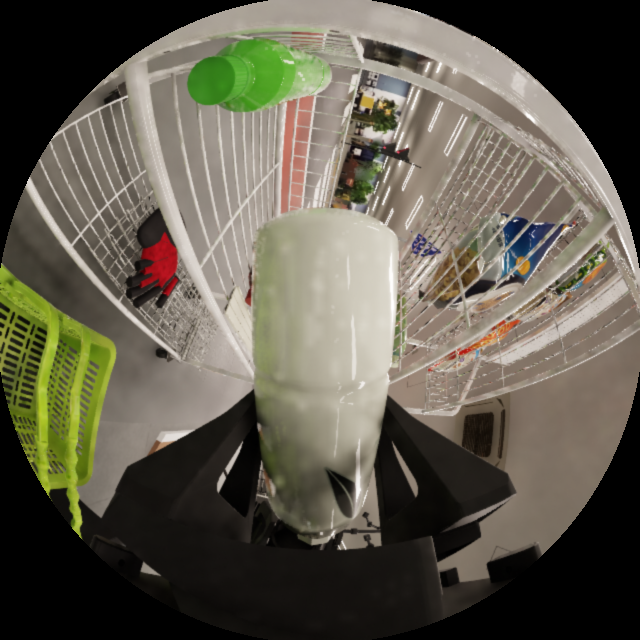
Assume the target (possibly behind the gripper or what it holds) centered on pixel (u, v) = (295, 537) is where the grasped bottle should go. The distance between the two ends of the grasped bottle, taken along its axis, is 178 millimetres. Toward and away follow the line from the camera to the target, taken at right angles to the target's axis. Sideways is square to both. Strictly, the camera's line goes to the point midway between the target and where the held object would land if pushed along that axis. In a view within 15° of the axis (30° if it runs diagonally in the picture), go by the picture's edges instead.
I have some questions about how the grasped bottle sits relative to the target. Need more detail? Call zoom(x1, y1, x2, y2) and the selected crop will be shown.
zoom(230, 450, 400, 620)
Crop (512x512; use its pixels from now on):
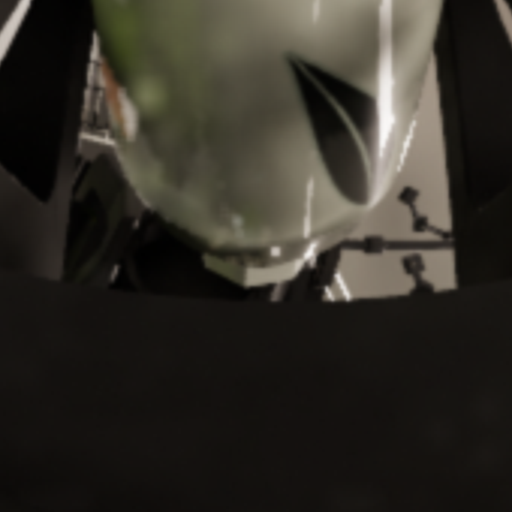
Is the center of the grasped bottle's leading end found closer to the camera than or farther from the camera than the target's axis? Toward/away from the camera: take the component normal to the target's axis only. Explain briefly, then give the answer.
Leading end at (255, 241), target at (196, 262)
Gap along the axis ≈ 5.6 mm
Pushed straight in, it lands at (249, 250)
Its miss has a component of 32.8 px farther from the camera
Scale that way ≈ 3.44 px/mm
Offset = 32.8 / 3.44 = 9.5 mm
=> Farther
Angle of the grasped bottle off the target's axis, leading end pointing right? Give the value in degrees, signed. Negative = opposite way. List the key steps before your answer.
Leading end at (255, 241)
50 mm back along its center line: (260, 120)
If it were straight, that would be at (322, 126)
The difference has a component of 58.2 px left
At about 5.47 px/mm, that's 58.2 / 5.47 = 10.6 mm
Its tail end leans asin(10.6 / 50) = 12° that way, so its leading end points right
=> 12
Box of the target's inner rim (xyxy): [133, 214, 258, 313]
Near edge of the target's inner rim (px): (168, 306)
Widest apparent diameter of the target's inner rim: 126 px
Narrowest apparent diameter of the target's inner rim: 96 px
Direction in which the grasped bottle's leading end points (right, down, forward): [-0.03, 0.99, 0.13]
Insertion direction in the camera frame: [-0.25, 0.96, 0.14]
